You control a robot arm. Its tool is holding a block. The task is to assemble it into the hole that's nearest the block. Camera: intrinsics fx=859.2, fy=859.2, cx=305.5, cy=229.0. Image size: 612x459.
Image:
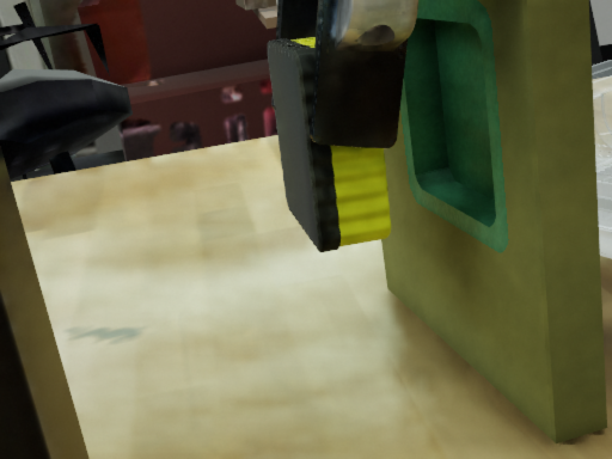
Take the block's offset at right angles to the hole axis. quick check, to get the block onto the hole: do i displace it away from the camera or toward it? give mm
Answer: toward the camera, 7.4 mm

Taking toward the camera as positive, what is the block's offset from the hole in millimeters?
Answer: -7.4 mm

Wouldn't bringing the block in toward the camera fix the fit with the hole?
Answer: Yes

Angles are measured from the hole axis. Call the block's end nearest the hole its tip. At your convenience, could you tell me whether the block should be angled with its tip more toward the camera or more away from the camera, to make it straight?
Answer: Away

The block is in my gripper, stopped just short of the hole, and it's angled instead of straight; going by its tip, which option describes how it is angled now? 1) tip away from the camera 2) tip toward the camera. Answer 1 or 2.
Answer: 2

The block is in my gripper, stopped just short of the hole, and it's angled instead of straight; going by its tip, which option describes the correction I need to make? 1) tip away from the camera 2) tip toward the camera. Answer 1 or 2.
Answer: 1

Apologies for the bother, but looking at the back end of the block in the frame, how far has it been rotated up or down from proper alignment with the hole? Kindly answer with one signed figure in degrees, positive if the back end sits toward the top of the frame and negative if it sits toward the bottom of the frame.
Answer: +3°

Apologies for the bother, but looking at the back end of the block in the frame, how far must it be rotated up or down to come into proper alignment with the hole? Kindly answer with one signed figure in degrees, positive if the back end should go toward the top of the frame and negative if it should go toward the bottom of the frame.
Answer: -3°

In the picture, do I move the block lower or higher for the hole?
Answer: Move it lower in the picture.

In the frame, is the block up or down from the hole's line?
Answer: It's up from the line in the frame.
